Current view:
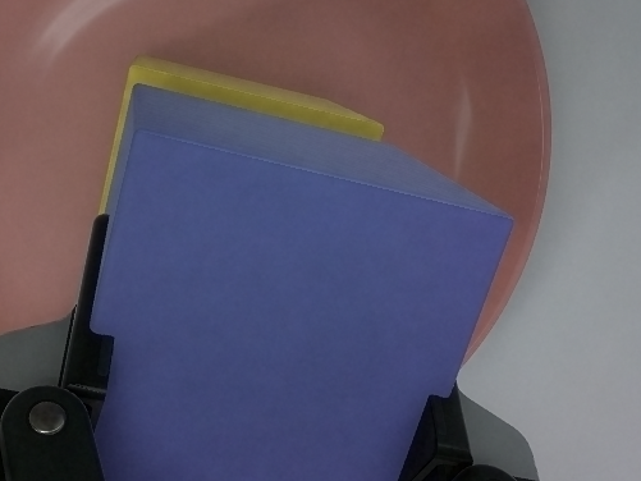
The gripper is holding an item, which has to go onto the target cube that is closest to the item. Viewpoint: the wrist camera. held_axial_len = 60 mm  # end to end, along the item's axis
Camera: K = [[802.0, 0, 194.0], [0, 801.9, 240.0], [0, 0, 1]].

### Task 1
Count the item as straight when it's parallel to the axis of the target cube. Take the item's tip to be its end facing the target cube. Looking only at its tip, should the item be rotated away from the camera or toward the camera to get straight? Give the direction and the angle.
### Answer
Away from the camera, 3°
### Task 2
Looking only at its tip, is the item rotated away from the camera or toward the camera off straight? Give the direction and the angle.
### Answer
Toward the camera, 3°
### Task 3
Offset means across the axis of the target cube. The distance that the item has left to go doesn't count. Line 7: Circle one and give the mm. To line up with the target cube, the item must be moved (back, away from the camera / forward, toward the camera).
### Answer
Forward, toward the camera, 2.9 mm
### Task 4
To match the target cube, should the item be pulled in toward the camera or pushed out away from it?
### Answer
Pulled in
